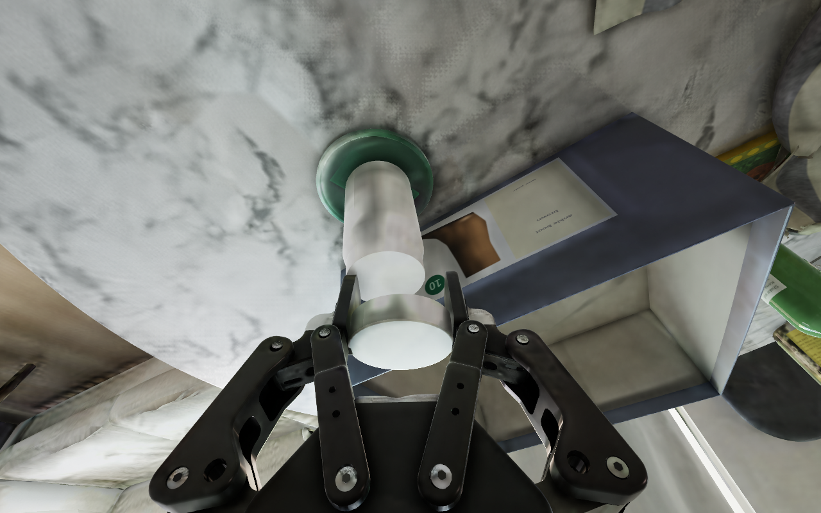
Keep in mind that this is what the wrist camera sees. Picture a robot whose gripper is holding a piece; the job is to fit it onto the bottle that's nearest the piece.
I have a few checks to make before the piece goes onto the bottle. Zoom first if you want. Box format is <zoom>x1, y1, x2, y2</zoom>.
<zoom>300, 200, 490, 390</zoom>
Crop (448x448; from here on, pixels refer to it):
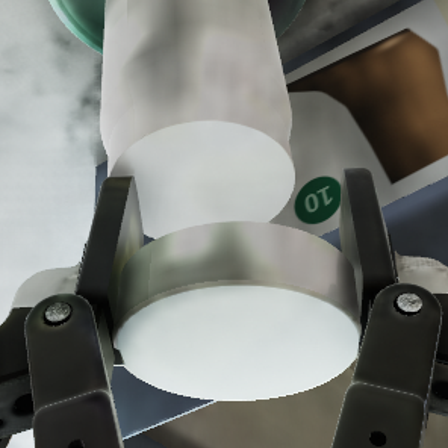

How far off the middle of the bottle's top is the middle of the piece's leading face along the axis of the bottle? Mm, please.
27.7 mm

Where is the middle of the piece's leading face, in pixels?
(238, 291)

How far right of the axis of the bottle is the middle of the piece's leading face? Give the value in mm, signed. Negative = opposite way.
5.5

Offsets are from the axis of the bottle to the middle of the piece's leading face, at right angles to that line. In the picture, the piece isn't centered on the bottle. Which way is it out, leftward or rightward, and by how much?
Rightward, 5.5 mm

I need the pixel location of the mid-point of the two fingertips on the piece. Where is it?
(239, 197)

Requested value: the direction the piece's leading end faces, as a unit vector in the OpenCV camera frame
[-0.02, -0.73, 0.68]

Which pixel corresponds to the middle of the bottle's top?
(202, 187)

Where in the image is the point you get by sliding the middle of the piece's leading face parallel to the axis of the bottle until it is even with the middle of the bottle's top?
(226, 191)

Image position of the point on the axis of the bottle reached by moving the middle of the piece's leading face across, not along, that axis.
(211, 288)

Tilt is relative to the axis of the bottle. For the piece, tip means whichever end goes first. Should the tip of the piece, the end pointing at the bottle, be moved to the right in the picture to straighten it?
No

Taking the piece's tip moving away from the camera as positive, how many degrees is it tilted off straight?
-2.0°

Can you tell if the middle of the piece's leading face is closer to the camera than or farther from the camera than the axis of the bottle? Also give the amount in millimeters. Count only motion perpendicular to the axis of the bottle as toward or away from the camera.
2.0 mm farther

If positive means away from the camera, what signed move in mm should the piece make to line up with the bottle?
-2.0 mm
